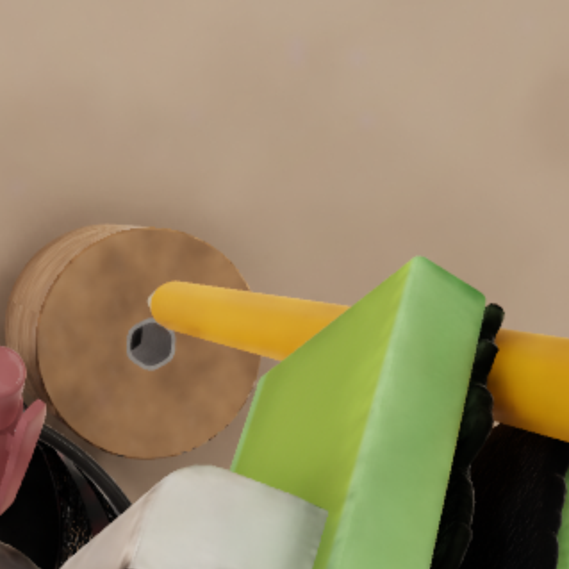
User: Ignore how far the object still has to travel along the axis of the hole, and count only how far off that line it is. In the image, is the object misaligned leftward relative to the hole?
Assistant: Yes
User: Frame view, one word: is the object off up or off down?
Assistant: up
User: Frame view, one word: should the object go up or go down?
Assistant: down
